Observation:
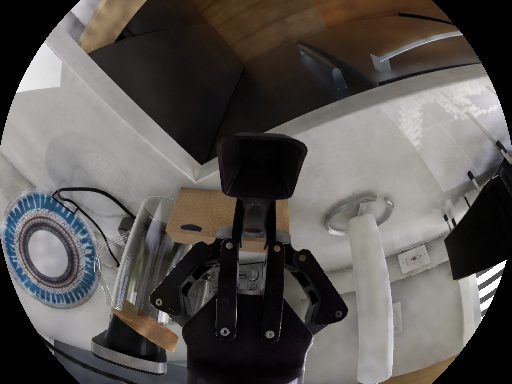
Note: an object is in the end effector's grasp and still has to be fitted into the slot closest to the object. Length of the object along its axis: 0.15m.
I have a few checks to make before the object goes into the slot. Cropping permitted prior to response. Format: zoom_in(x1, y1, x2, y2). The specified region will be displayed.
zoom_in(200, 170, 300, 270)
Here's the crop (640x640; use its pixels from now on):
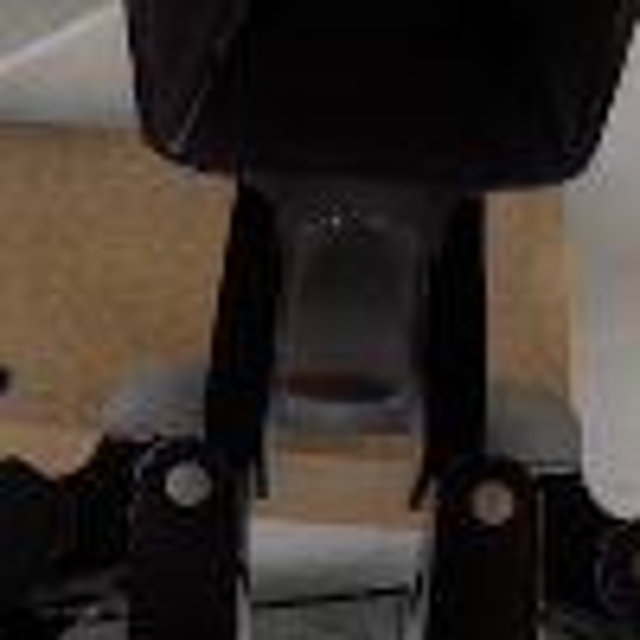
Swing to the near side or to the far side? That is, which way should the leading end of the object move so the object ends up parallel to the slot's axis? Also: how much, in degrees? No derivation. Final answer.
Near side, 8°
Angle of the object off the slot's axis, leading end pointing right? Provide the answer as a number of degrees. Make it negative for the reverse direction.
0
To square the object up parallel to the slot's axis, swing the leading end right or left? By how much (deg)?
0°
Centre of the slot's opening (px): (338, 409)
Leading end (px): (333, 396)
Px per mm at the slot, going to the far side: 4.8
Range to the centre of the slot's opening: 21.7 cm
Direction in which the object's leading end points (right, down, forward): [-0.04, 0.50, 0.87]
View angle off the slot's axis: 24°
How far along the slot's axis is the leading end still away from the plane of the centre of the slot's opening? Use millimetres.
Can't tell exactly from this far: about 3 to 25 mm. A closer look would settle it.
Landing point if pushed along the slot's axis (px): (332, 408)
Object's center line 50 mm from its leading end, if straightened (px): (345, 252)
